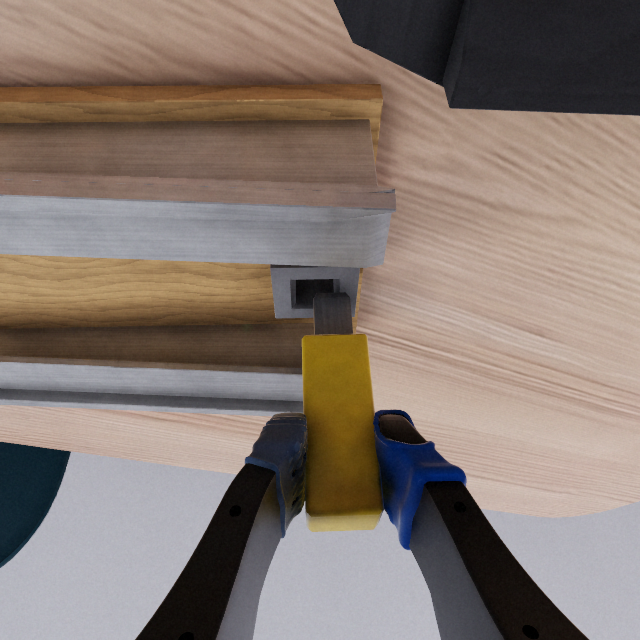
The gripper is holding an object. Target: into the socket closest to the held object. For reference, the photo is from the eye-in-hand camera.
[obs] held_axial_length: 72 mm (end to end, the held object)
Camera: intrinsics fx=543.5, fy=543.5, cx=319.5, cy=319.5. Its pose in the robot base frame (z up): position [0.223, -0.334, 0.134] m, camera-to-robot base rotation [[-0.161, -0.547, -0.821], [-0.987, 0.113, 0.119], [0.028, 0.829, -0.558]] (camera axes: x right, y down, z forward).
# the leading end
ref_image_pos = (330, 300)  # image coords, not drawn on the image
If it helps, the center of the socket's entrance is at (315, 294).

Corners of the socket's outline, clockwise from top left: (291, 280), (338, 280), (337, 307), (293, 308)
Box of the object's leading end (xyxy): [314, 290, 347, 310]
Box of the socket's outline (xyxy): [291, 280, 338, 308]
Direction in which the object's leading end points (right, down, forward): [-0.04, -0.84, 0.54]
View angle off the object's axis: 55.2 degrees

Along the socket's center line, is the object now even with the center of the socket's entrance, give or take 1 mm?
Yes
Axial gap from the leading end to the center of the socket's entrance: 0 mm
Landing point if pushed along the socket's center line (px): (330, 299)

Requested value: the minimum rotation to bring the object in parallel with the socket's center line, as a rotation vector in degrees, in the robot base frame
[0, 1, 0]

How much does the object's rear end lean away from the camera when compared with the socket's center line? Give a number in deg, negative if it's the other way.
1.1

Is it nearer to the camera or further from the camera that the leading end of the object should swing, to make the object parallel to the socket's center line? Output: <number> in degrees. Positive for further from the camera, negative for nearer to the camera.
1.1

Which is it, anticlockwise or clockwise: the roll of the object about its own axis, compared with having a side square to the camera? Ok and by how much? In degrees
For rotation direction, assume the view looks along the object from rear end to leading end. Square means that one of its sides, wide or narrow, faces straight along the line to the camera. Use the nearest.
3.0 degrees clockwise

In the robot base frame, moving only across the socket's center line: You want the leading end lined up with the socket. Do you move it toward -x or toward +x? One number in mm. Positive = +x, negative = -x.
4

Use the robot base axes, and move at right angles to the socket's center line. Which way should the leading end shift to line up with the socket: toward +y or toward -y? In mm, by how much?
5 mm +y

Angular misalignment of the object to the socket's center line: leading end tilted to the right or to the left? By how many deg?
0.5 degrees left

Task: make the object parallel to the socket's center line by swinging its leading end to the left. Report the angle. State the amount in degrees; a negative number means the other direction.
-0.5

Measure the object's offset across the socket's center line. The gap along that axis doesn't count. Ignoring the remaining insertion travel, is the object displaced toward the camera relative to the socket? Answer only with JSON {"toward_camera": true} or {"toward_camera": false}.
{"toward_camera": false}

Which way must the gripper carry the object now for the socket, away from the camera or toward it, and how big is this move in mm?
Toward the camera, 3 mm.

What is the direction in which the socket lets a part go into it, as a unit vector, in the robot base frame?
[0.00, 0.00, -1.00]

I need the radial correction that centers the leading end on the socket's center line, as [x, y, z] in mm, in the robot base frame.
[4.1, 4.7, 0.0]
